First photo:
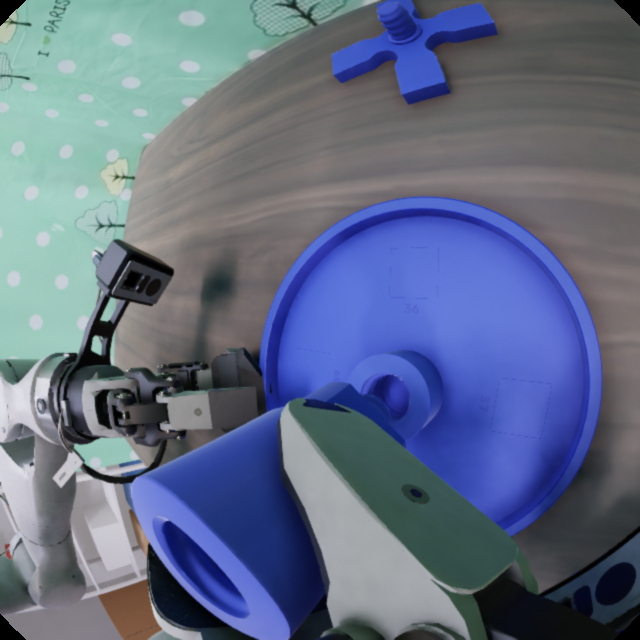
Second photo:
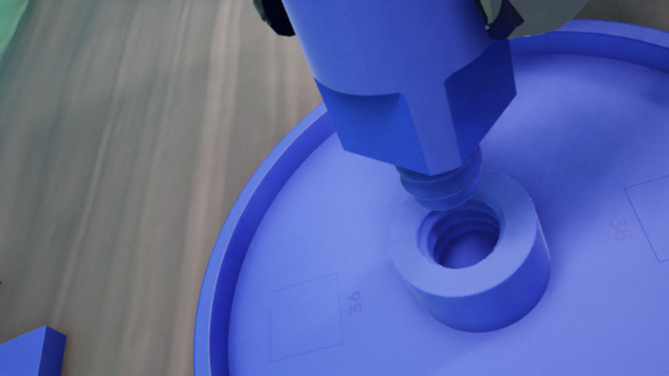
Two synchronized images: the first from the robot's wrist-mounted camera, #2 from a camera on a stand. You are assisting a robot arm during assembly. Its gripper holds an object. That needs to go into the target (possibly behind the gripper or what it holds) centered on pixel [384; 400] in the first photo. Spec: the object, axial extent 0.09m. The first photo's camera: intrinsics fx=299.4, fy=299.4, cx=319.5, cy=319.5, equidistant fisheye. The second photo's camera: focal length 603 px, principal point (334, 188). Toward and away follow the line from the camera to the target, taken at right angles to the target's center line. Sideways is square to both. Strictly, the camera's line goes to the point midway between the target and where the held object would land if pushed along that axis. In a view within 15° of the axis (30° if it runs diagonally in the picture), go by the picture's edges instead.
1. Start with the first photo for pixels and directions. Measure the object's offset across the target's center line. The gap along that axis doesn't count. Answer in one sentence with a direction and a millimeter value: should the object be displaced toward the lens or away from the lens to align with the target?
It should be displaced 1 mm away from the lens.

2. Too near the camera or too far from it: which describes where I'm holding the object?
Too near the camera.

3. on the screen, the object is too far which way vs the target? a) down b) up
a

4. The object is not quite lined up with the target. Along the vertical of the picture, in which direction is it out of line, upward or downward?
Downward

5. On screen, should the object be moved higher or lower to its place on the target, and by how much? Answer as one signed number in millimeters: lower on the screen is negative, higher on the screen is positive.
+2 mm

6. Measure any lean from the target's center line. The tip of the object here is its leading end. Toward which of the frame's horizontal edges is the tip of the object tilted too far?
Toward the top edge

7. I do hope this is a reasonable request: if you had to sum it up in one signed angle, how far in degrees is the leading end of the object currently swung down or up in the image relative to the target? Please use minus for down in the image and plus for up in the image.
+10°

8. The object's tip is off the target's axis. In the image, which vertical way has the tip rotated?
Up

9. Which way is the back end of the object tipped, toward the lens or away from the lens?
Toward the lens

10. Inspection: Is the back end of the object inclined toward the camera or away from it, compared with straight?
The back end is inclined 2° toward the camera.

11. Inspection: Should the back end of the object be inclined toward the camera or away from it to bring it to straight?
The back end should be inclined 2° away from the camera.
